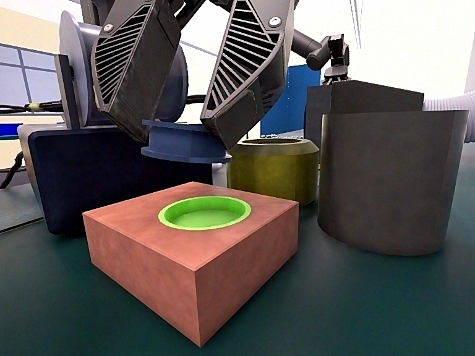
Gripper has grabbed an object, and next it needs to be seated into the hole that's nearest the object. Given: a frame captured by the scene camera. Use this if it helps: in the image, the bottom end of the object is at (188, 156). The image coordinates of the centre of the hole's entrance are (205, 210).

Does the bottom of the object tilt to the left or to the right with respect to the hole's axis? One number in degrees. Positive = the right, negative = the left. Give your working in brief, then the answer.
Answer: Bottom at (188, 156)
10 mm back along its center line: (189, 134)
If it were straight, that would be at (186, 134)
The difference has a component of 3.3 px to the right
At about 2.24 px/mm, that's 3.3 / 2.24 = 1.5 mm
Its top leans asin(1.5 / 10) = 9° that way, so its bottom points to the left
Answer: -9

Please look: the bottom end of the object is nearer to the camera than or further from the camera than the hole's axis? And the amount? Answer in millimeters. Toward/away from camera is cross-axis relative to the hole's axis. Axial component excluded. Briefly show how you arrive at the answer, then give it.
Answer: Bottom at (188, 156), hole at (205, 210)
Gap along the axis ≈ 31.1 mm
Pushed straight in, it lands at (192, 218)
Its miss has a component of 7.3 px nearer to the camera
Scale that way ≈ 0.72 px/mm
Offset = 7.3 / 0.72 = 10.1 mm
Answer: 10.1 mm nearer

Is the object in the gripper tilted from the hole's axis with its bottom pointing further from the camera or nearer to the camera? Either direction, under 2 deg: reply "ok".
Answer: ok

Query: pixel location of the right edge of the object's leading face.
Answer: (231, 160)

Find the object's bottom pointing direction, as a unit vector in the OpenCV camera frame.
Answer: [-0.11, 0.98, 0.19]

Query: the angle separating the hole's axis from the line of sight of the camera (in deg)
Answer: 69

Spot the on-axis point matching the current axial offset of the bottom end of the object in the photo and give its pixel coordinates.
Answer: (202, 152)
